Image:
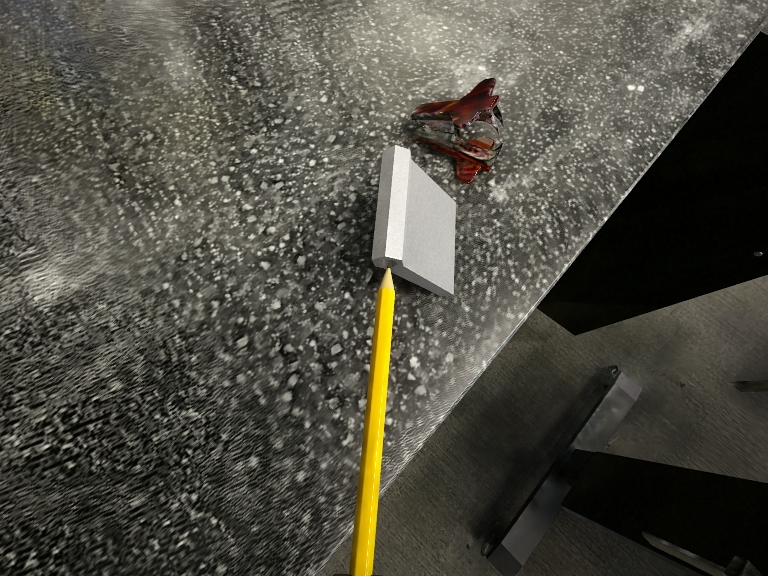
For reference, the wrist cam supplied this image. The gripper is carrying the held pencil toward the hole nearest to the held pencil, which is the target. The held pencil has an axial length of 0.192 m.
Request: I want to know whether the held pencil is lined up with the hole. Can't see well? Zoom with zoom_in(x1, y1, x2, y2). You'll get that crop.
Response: zoom_in(320, 240, 420, 340)
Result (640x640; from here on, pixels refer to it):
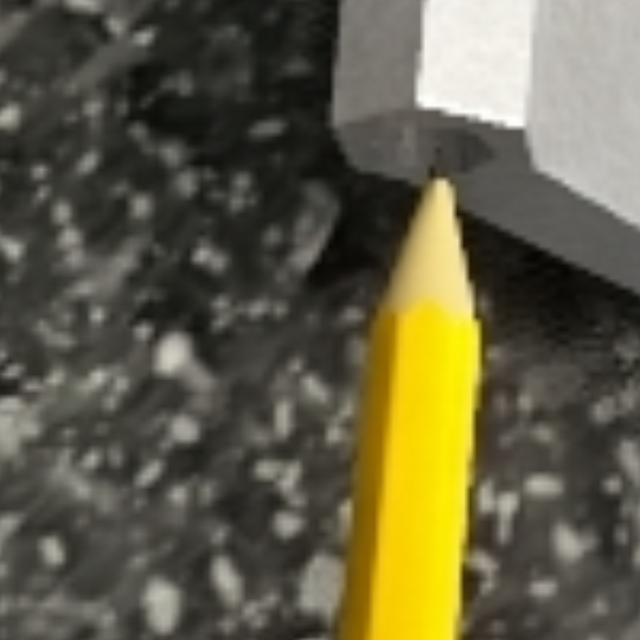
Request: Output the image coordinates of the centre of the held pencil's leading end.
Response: x=441, y=146
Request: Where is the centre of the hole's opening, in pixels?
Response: x=435, y=149
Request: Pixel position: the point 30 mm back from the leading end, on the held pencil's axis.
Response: x=404, y=557
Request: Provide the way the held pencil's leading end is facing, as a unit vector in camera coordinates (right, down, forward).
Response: [0.09, -0.92, 0.39]
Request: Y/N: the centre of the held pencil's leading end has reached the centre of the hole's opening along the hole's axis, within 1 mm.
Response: yes
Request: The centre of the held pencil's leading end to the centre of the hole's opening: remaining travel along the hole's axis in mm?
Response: 0 mm
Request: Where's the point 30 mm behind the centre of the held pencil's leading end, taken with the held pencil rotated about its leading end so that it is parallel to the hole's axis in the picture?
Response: x=405, y=567
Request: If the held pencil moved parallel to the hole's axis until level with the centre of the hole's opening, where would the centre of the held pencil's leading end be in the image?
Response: x=442, y=140
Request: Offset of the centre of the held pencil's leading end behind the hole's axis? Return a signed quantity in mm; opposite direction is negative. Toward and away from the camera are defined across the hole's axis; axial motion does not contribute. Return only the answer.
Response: -2
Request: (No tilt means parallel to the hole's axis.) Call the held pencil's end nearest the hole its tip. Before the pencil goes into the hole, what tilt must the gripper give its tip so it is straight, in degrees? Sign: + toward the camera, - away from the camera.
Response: +5°
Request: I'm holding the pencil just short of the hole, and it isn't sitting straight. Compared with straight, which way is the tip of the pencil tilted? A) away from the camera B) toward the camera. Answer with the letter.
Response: A
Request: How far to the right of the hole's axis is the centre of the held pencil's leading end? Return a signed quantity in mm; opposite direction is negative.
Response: 0
